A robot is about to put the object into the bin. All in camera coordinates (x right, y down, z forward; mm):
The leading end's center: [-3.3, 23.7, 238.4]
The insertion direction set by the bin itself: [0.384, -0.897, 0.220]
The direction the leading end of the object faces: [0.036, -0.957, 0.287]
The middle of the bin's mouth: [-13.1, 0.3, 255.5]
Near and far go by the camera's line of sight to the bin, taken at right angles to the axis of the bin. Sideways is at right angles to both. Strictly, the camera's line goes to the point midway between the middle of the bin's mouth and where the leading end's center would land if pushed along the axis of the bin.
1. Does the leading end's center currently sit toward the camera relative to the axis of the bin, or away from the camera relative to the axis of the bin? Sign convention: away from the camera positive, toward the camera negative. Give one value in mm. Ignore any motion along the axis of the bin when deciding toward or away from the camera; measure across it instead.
-13.0
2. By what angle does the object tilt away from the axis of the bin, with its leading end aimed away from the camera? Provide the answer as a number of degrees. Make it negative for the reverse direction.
5
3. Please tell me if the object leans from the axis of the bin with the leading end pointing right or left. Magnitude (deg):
Left, 20°
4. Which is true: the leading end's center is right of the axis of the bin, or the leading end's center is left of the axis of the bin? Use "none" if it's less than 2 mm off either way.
Right
